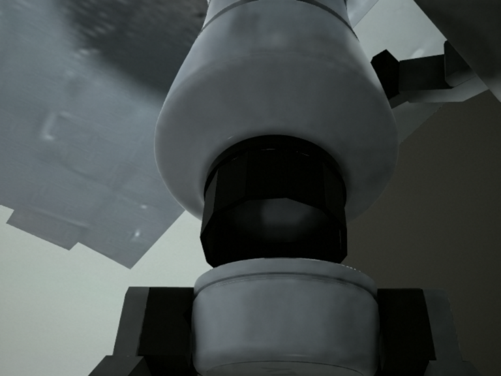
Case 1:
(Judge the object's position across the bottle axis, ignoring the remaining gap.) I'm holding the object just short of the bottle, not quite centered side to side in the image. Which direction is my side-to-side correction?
Leftward.
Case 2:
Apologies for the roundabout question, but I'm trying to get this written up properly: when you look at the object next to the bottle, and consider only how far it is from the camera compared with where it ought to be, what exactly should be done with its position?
Move it closer to the camera
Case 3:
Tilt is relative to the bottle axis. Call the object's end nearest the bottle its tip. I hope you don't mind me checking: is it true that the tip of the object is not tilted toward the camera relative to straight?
No
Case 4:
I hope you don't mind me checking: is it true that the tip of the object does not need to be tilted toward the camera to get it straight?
Yes
